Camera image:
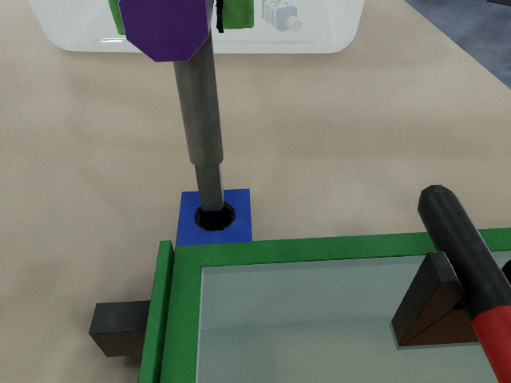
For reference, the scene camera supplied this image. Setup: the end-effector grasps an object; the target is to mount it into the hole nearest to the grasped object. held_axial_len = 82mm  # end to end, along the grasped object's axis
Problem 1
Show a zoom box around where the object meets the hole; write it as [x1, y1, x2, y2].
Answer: [140, 110, 280, 250]
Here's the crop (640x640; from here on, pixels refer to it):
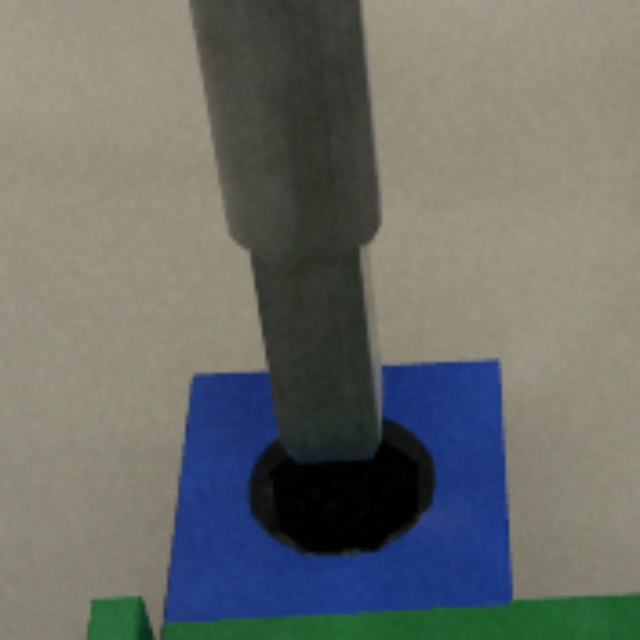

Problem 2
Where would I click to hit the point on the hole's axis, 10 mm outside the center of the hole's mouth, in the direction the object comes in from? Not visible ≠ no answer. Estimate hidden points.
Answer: (330, 401)

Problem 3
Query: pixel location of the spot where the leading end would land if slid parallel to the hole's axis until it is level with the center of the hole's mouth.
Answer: (344, 497)

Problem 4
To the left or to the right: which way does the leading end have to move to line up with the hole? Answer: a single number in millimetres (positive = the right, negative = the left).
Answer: 0.0

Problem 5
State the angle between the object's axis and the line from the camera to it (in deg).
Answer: 49°

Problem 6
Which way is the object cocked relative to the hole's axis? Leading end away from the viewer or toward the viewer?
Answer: toward

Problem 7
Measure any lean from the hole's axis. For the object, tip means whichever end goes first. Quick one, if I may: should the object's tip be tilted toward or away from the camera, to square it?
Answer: Away

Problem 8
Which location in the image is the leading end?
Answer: (336, 438)

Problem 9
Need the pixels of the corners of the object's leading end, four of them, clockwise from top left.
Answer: (295, 412), (379, 408), (378, 465), (290, 470)

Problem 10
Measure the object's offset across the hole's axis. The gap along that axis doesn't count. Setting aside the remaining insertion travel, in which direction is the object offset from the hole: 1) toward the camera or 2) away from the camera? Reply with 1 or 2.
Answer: 1

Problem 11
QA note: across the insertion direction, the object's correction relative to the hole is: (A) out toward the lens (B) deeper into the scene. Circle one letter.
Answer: B

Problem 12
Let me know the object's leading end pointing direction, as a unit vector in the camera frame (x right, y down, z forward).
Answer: [0.03, 0.77, 0.63]

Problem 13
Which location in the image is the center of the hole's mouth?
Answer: (342, 482)

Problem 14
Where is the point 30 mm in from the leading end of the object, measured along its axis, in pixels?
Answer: (293, 117)

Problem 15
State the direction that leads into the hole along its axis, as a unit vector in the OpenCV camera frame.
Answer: [0.02, 0.70, 0.72]
